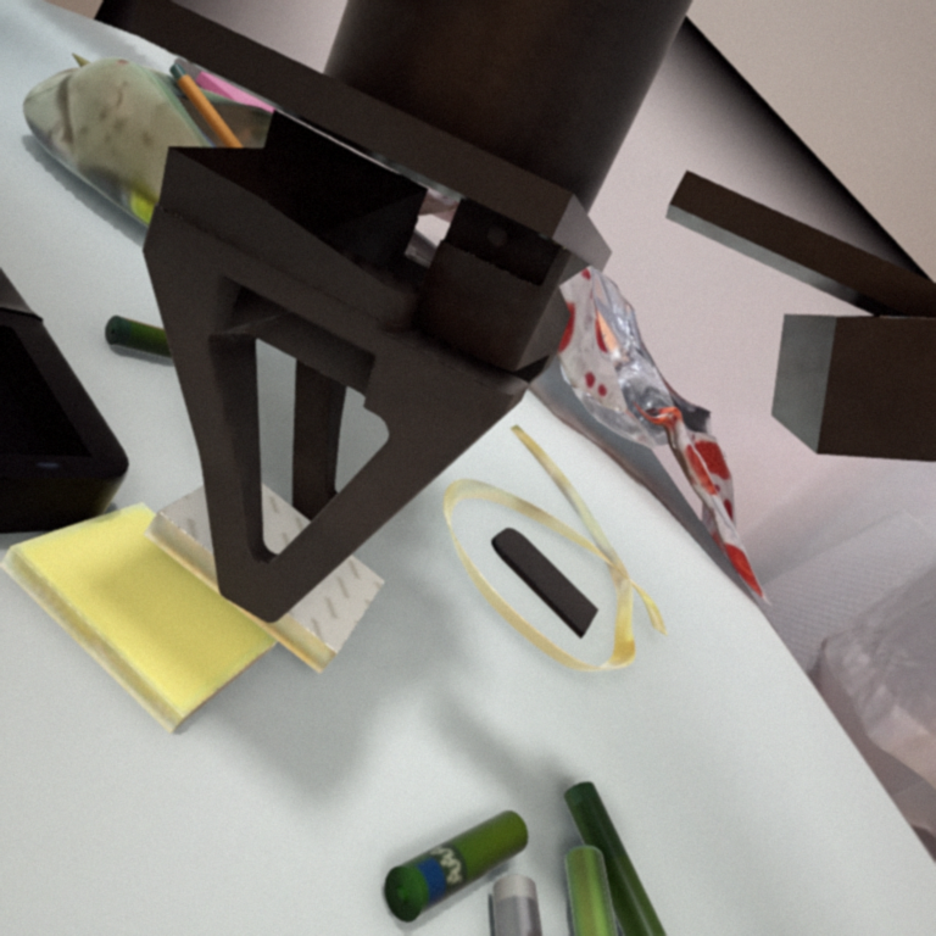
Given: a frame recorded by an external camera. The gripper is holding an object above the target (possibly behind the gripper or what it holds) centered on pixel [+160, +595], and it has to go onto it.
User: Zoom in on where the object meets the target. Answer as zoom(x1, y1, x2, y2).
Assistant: zoom(0, 340, 570, 910)
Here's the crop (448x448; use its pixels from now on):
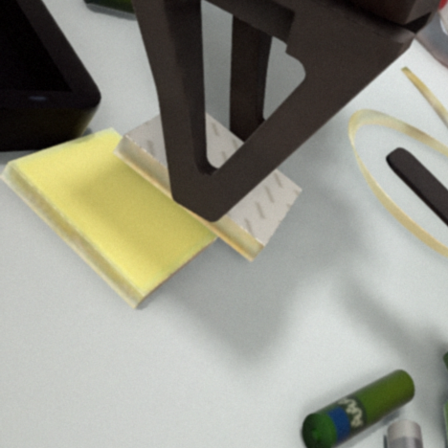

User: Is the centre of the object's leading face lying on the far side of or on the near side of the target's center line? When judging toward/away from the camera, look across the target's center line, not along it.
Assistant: Far side

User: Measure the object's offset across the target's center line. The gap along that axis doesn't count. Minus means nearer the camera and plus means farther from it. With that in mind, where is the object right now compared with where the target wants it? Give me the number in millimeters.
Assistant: +14.1 mm

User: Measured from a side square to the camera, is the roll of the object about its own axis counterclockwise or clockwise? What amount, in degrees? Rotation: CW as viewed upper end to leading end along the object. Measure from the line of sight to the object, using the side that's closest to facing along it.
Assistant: Clockwise, 6 degrees

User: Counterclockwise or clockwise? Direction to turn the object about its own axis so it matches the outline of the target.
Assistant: Clockwise

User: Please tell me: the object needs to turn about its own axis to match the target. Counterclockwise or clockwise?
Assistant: Clockwise

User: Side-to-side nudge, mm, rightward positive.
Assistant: -16.4 mm

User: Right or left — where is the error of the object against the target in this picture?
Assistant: Right

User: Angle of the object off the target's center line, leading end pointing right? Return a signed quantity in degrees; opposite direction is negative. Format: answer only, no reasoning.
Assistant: 1
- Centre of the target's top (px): [126, 200]
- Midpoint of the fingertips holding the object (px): [224, 183]
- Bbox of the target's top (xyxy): [9, 127, 221, 294]
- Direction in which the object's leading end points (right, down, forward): [-0.61, 0.72, 0.33]
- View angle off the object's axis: 54 degrees

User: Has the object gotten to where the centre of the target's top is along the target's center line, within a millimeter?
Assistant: No
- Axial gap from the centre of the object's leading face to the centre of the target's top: 11.7 mm
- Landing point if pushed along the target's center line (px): [191, 205]
